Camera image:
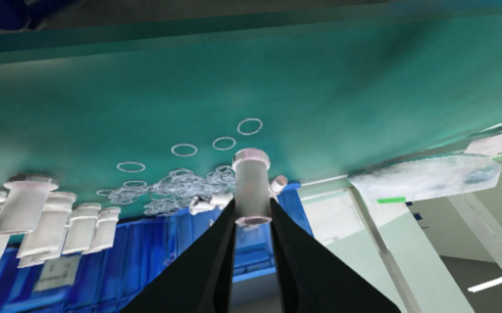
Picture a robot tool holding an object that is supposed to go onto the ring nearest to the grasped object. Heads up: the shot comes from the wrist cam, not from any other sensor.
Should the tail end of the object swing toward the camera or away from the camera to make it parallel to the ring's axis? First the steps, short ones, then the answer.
If it were straight, the object would be seen about 65° from end-on
It's seen about 56° from end-on
Its tail end leans 65 - 56 = 9° toward the camera, so its leading end points away from the camera
Answer: away
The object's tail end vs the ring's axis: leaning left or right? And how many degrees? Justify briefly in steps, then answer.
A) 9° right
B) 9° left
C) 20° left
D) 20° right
Leading end at (250, 157)
50 mm back along its center line: (253, 221)
If it were straight, that would be at (265, 220)
The difference has a component of 11.4 px left
At about 1.49 px/mm, that's 11.4 / 1.49 = 7.7 mm
Its tail end leans asin(7.7 / 50) = 9° that way, so its leading end points right
Answer: B
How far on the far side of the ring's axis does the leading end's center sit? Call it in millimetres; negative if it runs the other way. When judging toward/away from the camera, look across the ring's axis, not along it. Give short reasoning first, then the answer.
Leading end at (250, 157), ring at (249, 127)
Gap along the axis ≈ 31.3 mm
Pushed straight on, it lands at (243, 127)
Its miss has a component of 2.0 px toward the camera
Scale that way ≈ 0.65 px/mm
Offset = 2.0 / 0.65 = 3.1 mm
Answer: -3.1
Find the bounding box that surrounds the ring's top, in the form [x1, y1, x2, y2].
[237, 118, 262, 135]
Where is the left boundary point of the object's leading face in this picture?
(234, 158)
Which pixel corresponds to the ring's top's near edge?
(248, 119)
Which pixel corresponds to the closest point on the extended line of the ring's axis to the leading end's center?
(257, 156)
